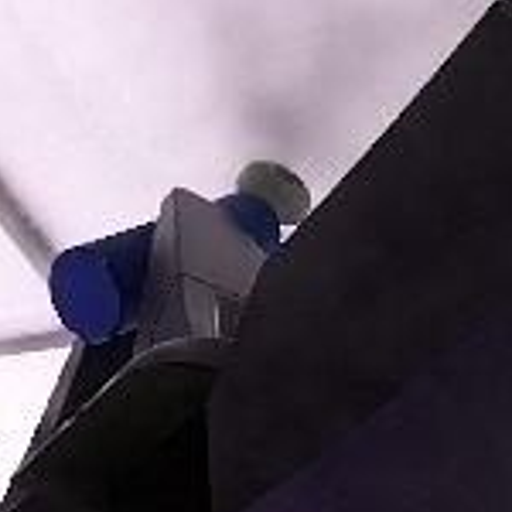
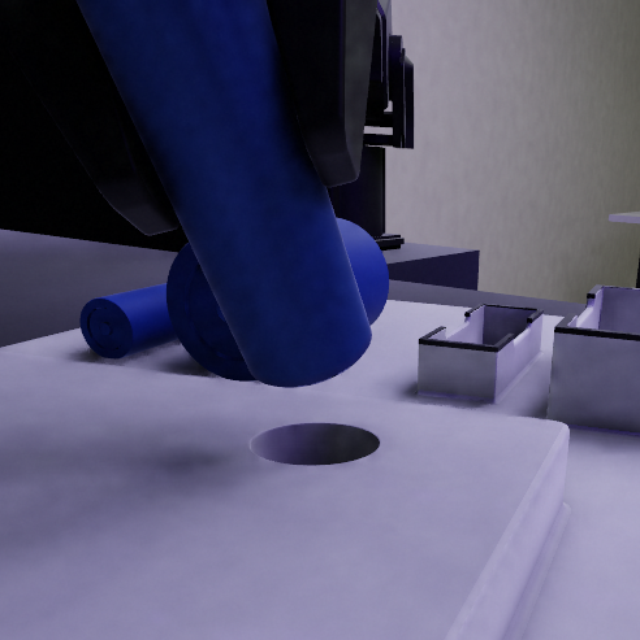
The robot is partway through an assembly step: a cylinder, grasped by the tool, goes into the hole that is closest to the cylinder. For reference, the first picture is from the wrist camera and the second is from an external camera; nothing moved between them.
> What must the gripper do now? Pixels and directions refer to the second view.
Tilt the cylinder's tail end 16 degrees right and 20 degrees to the far side, pivoting on its leading end. Then slide it straight in.

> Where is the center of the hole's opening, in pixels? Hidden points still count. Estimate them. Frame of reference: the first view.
(273, 194)

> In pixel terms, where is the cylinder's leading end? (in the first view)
(247, 229)

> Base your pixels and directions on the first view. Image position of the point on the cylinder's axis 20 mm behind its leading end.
(190, 253)

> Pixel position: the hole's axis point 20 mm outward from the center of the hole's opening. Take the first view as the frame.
(232, 255)

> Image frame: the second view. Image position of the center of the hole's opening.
(315, 441)

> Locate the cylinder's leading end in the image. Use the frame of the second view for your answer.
(311, 350)

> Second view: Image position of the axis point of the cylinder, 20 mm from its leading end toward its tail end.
(252, 200)

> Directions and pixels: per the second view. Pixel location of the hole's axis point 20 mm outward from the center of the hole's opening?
(310, 289)

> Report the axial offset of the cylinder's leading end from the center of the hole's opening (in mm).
12.4

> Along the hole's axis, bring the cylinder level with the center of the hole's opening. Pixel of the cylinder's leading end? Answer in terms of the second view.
(314, 442)

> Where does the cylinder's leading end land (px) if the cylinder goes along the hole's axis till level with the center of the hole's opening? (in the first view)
(272, 193)
